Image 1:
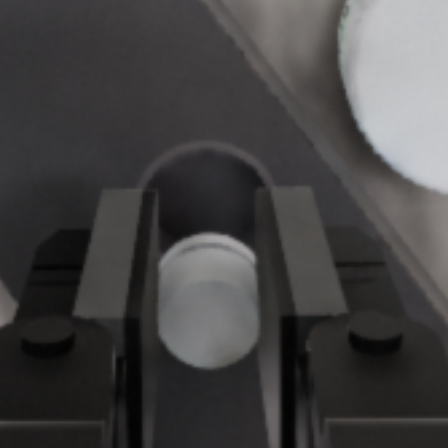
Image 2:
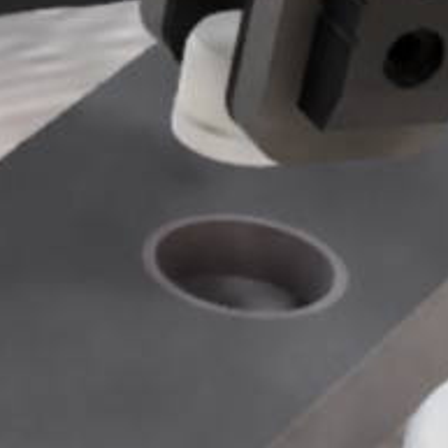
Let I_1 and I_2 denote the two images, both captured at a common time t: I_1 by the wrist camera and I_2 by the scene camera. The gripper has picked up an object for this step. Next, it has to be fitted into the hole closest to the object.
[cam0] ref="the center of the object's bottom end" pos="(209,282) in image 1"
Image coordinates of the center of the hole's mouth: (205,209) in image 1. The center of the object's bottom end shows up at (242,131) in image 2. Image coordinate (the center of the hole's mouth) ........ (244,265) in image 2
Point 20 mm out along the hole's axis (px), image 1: (206,278)
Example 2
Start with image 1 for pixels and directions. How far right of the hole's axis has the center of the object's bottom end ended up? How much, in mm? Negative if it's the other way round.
+0.4
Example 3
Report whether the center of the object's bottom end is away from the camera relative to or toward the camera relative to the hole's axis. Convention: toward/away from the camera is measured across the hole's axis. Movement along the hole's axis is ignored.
Away
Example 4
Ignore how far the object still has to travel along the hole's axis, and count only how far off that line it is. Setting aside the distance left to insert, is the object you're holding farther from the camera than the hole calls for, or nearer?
Farther
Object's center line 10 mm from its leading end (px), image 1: (209,323)
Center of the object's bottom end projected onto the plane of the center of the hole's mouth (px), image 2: (222,270)
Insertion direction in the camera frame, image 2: [-0.07, 0.89, 0.46]
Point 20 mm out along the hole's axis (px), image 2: (270,89)
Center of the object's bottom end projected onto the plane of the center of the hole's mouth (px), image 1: (208,227)
